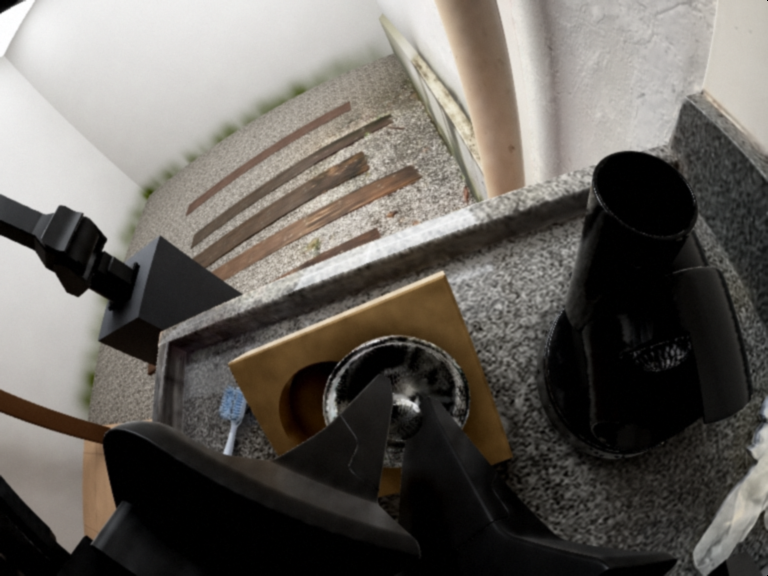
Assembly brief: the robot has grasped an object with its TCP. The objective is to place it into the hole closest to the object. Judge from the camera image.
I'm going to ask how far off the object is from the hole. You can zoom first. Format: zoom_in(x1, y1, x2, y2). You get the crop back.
zoom_in(180, 90, 630, 540)
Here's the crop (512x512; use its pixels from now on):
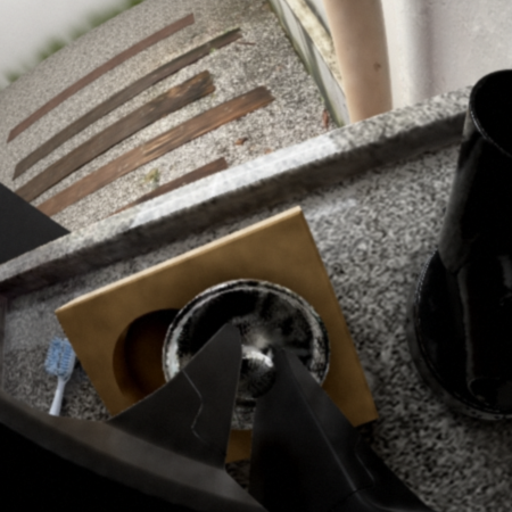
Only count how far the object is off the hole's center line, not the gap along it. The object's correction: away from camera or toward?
Away from the camera.
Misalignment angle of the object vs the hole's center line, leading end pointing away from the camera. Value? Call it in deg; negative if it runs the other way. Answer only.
4
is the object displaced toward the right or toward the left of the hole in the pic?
toward the right
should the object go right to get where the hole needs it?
no
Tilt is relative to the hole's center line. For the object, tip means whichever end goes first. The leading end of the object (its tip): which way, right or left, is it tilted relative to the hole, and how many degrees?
Left, 9°
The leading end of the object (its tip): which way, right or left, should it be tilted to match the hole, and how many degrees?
Right, 9°
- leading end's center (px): (245, 350)
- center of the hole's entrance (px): (180, 377)
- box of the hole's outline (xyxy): [112, 309, 255, 434]
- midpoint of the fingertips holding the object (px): (245, 351)
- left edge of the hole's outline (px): (113, 349)
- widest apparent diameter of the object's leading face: 150 px
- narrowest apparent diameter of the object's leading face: 133 px
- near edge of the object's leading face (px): (271, 281)
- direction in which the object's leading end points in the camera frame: [-0.04, -0.10, 0.99]
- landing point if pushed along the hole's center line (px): (247, 343)
